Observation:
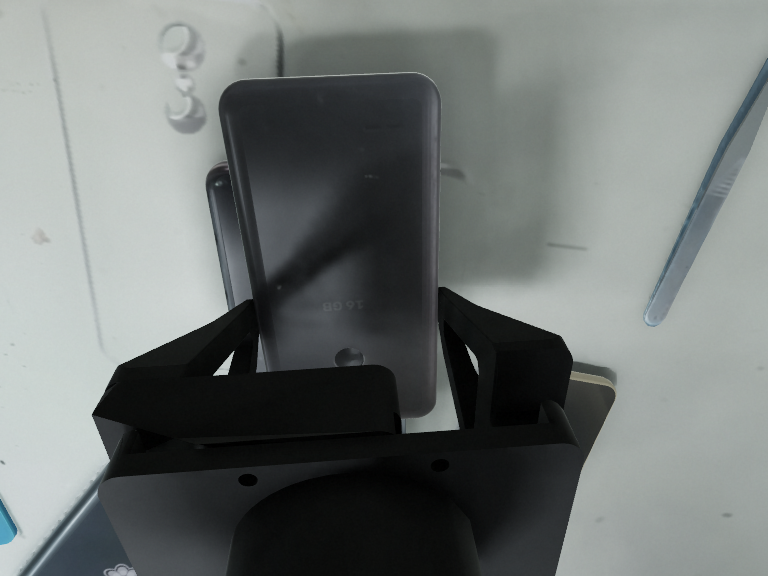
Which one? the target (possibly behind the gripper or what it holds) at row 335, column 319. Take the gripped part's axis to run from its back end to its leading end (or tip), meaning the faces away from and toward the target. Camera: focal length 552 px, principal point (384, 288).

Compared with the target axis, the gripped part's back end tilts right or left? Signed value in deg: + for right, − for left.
-1

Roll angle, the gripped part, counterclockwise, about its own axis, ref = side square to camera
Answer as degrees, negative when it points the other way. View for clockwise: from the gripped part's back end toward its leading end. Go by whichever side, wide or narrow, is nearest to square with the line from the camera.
3

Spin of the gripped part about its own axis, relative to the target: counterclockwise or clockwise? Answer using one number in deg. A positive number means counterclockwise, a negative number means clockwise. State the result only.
0

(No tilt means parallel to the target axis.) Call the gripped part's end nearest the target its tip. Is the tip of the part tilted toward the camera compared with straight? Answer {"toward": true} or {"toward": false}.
{"toward": true}

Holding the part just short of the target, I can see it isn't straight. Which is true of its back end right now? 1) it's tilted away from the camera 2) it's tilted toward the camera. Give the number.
1

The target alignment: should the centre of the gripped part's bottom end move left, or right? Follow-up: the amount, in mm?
Left, 10.2 mm

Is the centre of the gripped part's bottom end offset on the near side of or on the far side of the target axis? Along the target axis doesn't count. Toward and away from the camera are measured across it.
Near side
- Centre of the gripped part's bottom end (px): (344, 276)
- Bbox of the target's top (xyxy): [201, 156, 406, 472]
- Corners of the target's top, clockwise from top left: (201, 167), (399, 156), (406, 459), (258, 472)
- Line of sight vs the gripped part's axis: 29 degrees
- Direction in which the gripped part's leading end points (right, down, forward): [-0.07, -0.50, 0.86]
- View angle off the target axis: 31 degrees
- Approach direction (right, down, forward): [-0.09, -0.45, 0.89]
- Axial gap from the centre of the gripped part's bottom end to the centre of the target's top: 6.4 mm
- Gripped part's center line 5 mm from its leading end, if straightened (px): (345, 282)
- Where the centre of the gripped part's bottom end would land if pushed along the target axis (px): (344, 269)
